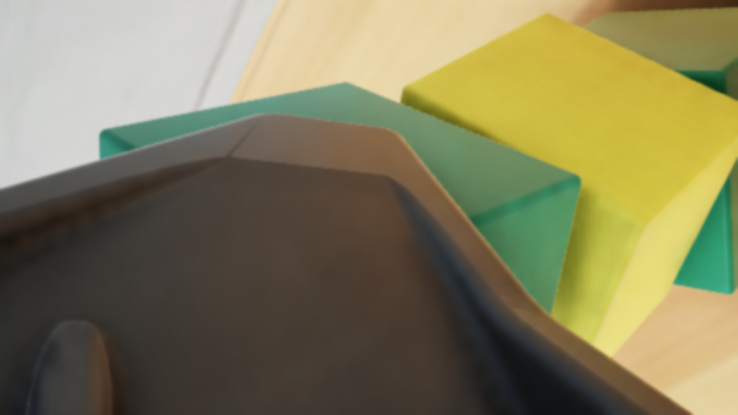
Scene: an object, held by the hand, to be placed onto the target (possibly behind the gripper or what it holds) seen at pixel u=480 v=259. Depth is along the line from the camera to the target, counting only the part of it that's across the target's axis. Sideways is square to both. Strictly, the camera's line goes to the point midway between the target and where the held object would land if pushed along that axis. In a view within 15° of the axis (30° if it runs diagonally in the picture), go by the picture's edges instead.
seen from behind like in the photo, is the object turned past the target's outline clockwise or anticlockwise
anticlockwise
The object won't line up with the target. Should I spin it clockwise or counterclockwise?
Spin it 11.1° clockwise.
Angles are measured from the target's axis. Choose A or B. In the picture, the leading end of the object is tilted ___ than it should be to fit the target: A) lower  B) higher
A
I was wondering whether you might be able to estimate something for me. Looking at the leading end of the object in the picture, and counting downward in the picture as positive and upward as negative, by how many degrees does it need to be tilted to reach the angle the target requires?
-9.5°
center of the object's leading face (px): [433, 253]
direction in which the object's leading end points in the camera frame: [0.70, -0.24, 0.67]
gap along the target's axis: 5 mm
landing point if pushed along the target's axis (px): [463, 231]
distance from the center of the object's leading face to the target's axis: 4 mm
